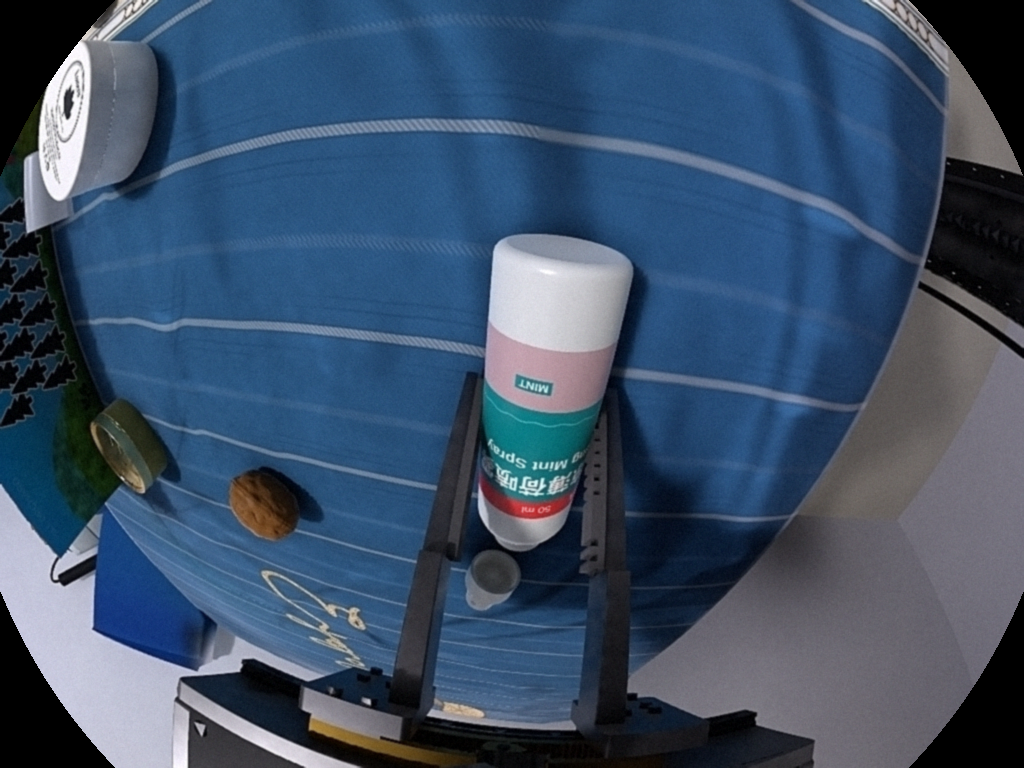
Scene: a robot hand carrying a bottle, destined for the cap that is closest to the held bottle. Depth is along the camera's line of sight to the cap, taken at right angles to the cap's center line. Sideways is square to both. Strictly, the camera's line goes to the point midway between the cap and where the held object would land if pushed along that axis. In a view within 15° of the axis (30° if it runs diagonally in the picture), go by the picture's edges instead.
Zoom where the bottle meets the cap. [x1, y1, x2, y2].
[350, 370, 620, 640]
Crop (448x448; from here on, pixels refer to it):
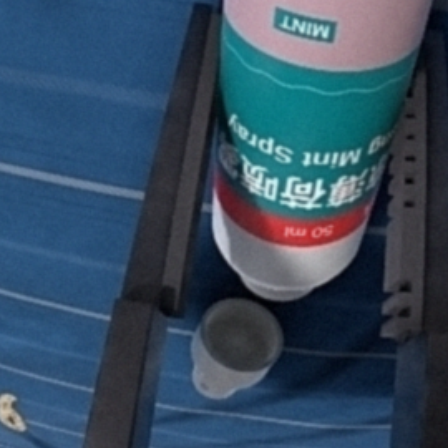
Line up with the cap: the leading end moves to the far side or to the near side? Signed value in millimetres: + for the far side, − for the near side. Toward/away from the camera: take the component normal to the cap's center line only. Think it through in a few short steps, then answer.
Leading end at [279, 266], cap at [242, 334]
Gap along the axis ≈ 35.2 mm
Pushed straight in, it lands at [242, 329]
Its miss has a component of 4.3 px to the far side
Scale that way ≈ 2.9 px/mm
Offset = 4.3 / 2.9 = 1.5 mm
=> -1.5
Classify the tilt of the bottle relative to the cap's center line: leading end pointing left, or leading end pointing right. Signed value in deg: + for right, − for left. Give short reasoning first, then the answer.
Leading end at [279, 266]
50 mm back along its center line: [306, 118]
If it were straight, that would be at [357, 125]
The difference has a component of 47.6 px left
At about 5.17 px/mm, that's 47.6 / 5.17 = 9.2 mm
Its back end leans asin(9.2 / 50) = 11° that way, so its leading end points right
=> 11
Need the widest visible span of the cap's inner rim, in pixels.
76
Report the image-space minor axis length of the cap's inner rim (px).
62
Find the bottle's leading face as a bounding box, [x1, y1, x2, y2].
[238, 233, 320, 300]
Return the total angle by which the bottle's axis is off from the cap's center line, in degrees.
12
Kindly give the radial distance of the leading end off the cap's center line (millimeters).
1.6
